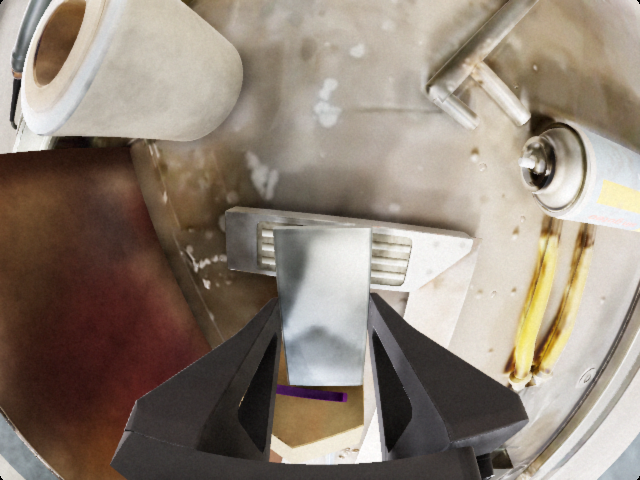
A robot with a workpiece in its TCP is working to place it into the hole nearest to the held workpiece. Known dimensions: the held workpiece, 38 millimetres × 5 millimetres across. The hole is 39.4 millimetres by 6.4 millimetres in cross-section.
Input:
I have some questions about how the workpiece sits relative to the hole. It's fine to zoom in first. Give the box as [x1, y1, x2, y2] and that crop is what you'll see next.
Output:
[200, 220, 440, 460]
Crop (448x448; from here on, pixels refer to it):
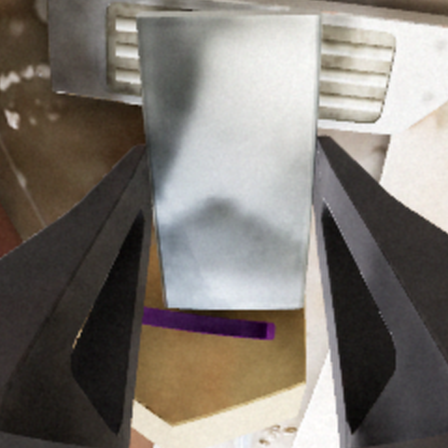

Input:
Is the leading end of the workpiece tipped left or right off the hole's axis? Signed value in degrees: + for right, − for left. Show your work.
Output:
Leading end at [233, 303]
50 mm back along its center line: [231, 144]
If it were straight, that would be at [246, 144]
The difference has a component of 15.6 px left
At about 4.48 px/mm, that's 15.6 / 4.48 = 3.5 mm
Its rear end leans asin(3.5 / 50) = 4° that way, so its leading end points right
So: 4

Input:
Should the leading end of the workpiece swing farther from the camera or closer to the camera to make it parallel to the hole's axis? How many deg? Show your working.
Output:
If it were straight, the workpiece would be seen about 45° from end-on
It's seen about 44° from end-on
Its rear end leans 45 - 44 = 1° closer to the camera, so its leading end points farther from the camera
So: 1 degree closer

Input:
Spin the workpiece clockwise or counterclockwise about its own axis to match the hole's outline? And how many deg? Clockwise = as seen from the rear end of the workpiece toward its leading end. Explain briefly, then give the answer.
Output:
Across its leading end, its midline runs from [164, 301] to [303, 301]
Matched to the hole, that would run from [165, 297] to [303, 305]
So it's rolled about 5° counterclockwise
So: 5 degrees clockwise

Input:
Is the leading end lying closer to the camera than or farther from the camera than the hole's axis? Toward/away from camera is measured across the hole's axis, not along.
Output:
Farther

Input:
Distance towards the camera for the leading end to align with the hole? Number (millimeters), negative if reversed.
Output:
3.0

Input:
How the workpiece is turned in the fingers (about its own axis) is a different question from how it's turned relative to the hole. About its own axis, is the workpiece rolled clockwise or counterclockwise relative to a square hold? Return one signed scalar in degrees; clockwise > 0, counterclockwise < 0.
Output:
1

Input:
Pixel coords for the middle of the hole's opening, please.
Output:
[196, 323]

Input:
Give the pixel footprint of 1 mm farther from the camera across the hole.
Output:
2.6

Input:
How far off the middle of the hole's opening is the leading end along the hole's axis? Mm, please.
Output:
6.0 mm

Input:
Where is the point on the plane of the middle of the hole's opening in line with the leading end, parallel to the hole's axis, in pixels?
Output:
[232, 317]
